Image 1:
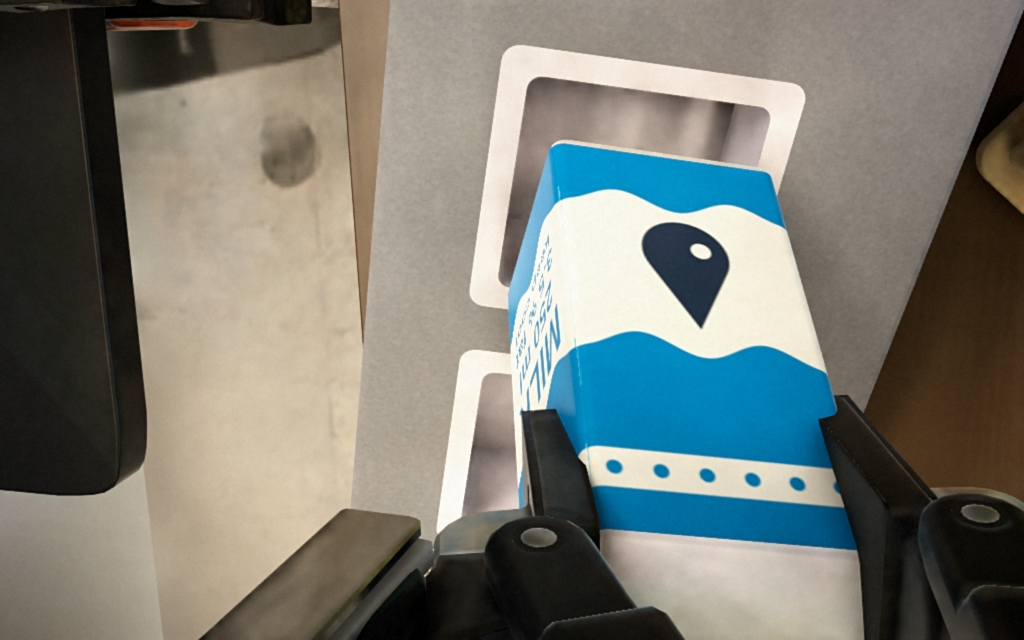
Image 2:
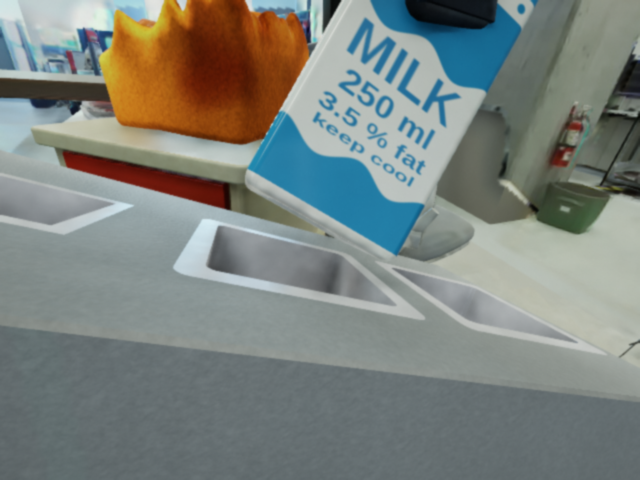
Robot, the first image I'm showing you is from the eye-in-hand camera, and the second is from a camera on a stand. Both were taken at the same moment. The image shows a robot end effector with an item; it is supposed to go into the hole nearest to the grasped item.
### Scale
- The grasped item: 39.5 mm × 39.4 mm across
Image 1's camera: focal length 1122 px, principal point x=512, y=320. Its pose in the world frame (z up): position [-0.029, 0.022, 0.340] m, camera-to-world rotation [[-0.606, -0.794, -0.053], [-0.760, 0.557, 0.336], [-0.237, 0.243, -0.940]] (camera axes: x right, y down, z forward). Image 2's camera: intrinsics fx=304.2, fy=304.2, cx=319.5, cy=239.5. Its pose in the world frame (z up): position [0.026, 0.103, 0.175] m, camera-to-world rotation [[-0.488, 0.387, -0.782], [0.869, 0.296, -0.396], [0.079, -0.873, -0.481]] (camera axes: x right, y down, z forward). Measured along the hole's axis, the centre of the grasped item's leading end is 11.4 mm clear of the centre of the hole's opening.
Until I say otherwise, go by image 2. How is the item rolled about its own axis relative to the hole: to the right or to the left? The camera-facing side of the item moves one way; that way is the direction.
left
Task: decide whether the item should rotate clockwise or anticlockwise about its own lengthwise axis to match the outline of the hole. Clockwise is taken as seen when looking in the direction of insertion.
anticlockwise
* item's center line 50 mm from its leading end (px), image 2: x=394, y=63
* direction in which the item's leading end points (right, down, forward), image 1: [-0.04, -0.75, 0.66]
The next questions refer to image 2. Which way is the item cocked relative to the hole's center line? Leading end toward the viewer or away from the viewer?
toward
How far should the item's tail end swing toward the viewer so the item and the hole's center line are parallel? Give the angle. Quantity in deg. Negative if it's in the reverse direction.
8.6
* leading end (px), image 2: x=305, y=221
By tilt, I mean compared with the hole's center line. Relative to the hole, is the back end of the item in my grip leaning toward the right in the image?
Yes
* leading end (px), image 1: x=631, y=230
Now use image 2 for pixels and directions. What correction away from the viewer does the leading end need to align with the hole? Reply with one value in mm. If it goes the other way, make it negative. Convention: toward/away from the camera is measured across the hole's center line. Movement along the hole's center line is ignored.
0.4
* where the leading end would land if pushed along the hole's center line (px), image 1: x=627, y=200
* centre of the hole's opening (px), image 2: x=294, y=259
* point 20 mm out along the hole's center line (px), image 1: x=636, y=255
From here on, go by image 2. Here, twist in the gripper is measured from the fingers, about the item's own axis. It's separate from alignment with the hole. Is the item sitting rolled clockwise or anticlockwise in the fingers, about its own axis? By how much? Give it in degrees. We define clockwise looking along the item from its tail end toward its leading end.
clockwise, 11.8 degrees
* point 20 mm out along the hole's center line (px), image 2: x=315, y=191
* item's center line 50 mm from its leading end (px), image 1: x=666, y=458
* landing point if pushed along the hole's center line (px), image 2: x=294, y=259
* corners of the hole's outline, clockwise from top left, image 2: x=218, y=224, x=340, y=254, x=401, y=308, x=204, y=268
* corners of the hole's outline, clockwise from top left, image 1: x=528, y=74, x=775, y=108, x=716, y=314, x=496, y=286
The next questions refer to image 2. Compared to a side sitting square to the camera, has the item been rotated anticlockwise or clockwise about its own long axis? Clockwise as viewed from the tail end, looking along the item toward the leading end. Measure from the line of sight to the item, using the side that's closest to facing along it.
anticlockwise
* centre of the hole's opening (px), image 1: x=628, y=202
